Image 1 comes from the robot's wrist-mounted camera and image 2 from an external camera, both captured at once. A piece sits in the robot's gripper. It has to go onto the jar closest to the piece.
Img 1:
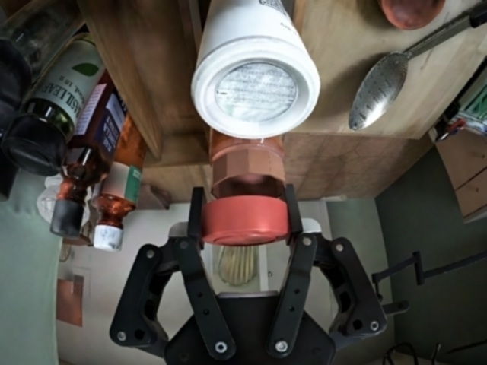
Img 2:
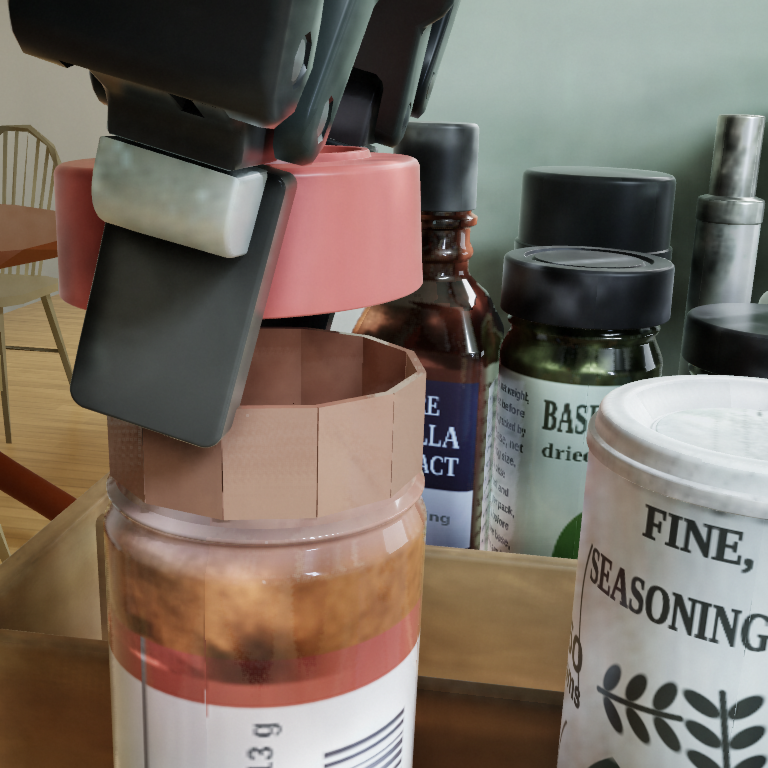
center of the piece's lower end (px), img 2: x=245, y=284
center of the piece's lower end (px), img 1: x=244, y=210
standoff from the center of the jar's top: 11.4 mm
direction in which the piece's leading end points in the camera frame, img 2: [0.01, 0.96, 0.27]
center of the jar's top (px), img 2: x=267, y=361
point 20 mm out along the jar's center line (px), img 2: x=267, y=234
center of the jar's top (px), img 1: x=248, y=191
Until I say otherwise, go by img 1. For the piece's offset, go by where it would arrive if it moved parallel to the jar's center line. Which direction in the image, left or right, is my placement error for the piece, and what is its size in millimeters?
Left, 3.7 mm
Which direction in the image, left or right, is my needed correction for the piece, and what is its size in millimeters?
Right, 3.7 mm
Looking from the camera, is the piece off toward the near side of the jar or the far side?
Far side
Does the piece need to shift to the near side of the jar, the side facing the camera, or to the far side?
near
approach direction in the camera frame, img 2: [-0.03, 0.96, 0.28]
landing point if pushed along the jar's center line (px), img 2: x=245, y=353
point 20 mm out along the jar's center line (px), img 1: x=250, y=220
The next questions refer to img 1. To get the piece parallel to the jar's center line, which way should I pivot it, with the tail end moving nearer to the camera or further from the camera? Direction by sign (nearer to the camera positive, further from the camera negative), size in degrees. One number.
2
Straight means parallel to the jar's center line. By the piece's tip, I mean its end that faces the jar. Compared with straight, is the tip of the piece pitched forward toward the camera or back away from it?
The tip is pitched forward toward the camera.
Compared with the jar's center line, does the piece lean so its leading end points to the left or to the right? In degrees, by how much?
0 deg
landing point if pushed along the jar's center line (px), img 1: x=243, y=194
